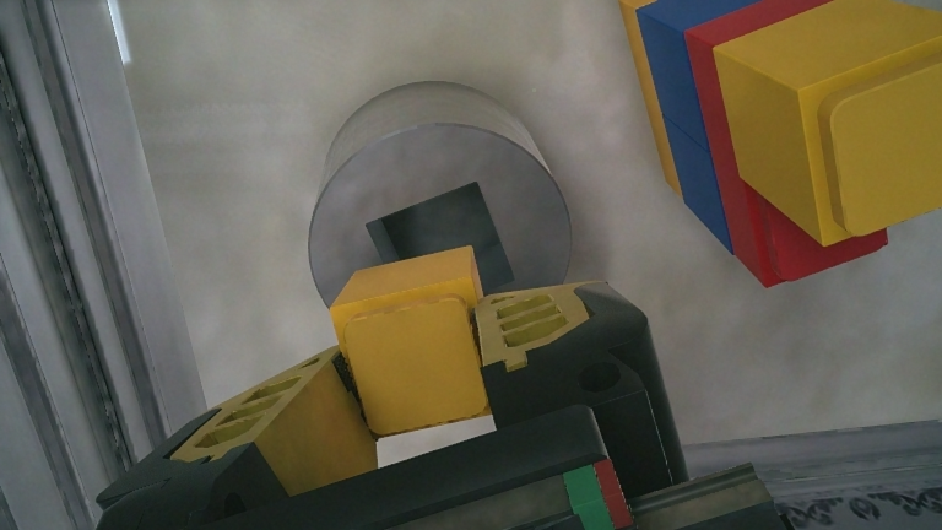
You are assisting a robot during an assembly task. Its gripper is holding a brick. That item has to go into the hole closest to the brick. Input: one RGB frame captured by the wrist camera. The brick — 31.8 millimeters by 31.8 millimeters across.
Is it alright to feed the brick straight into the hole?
No. Tilt the brick's back end 4° right and 15° farther from the camera, pivoting on its leading end. Twist it 8° counterclockwise, as seen from its back end. Move the brick 6.0 mm right and 11.5 mm closer to the camera. Then guide it straight in.

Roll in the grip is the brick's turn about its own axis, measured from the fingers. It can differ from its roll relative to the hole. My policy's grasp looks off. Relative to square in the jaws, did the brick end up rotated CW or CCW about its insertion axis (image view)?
CW

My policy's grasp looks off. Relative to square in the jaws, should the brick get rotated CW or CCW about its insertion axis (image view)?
CCW

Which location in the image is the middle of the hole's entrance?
(442, 252)

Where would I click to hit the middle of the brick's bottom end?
(427, 314)

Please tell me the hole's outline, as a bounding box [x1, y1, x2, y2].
[364, 180, 515, 319]

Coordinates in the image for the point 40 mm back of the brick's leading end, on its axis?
(416, 363)

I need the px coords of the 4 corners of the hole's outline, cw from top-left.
(364, 223), (476, 180), (515, 280), (410, 319)

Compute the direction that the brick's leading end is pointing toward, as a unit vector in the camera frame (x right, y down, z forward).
[0.00, -0.20, 0.98]

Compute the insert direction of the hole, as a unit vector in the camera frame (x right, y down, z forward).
[-0.09, -0.44, 0.89]

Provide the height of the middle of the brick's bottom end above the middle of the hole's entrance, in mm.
13.1 mm

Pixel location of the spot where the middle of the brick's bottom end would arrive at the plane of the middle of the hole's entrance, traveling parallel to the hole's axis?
(425, 291)

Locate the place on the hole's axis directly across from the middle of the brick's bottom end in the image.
(445, 274)

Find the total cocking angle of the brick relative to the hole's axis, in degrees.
16°
